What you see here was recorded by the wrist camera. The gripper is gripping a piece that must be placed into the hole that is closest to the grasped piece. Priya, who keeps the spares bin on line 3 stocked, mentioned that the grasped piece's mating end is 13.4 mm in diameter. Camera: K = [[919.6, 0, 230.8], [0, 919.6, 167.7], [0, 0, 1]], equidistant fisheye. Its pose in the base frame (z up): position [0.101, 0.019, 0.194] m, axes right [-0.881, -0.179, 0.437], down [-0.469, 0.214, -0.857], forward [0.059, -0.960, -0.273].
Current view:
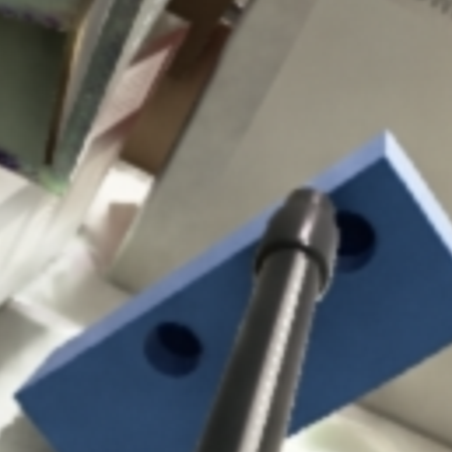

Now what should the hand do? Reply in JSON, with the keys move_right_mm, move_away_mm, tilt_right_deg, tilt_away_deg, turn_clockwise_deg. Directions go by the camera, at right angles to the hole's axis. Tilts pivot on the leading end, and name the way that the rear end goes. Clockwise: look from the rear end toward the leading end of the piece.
{"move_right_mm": 11.3, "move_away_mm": 6.6, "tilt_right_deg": -1, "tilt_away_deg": -7, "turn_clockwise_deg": 0}

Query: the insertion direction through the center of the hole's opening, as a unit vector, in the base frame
[0.00, -1.00, 0.00]

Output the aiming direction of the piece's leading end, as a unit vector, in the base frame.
[0.05, -0.99, 0.12]

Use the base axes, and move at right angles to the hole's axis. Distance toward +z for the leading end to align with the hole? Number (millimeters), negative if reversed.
-4

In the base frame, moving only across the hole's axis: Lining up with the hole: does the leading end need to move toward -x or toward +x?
-x
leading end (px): (309, 209)
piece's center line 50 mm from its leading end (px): (284, 297)
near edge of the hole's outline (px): (353, 212)
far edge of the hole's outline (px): (335, 271)
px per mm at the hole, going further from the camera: 3.6
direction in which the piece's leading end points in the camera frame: [0.18, -0.34, 0.92]
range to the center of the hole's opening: 24.5 cm
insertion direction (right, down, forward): [0.18, -0.21, 0.96]

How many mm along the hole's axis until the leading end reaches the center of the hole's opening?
Unclear at this size: about 0 to 11 mm. A closer look would help.
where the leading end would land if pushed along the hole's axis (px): (309, 207)
